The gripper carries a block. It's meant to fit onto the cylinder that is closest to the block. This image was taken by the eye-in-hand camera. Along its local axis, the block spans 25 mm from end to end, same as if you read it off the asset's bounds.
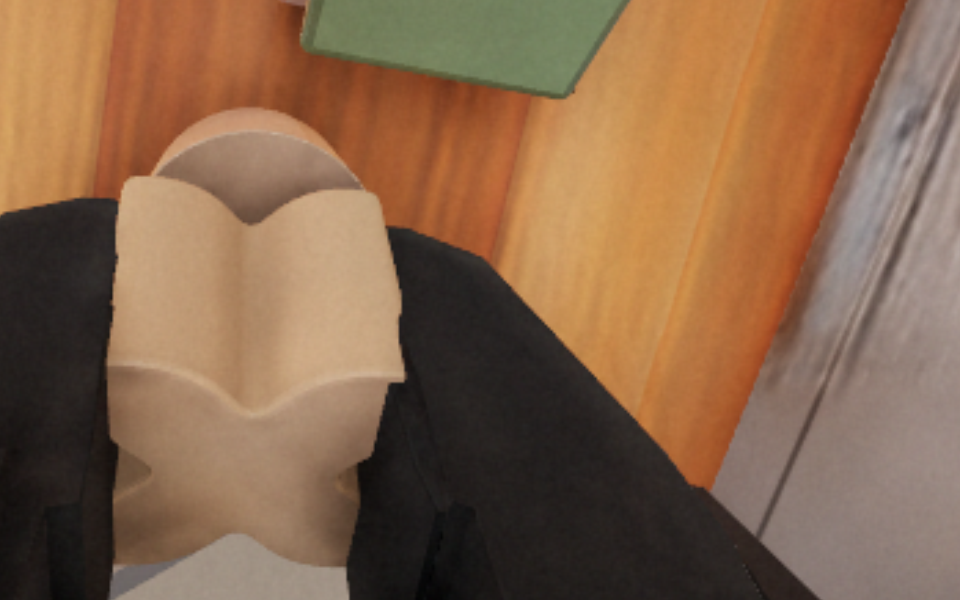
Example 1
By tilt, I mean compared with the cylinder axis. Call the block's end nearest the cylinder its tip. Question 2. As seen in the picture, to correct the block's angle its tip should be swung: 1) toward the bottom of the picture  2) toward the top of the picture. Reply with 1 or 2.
1

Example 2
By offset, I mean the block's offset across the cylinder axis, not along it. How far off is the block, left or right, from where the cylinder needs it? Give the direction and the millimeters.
1 mm left

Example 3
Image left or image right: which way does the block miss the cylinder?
Image left
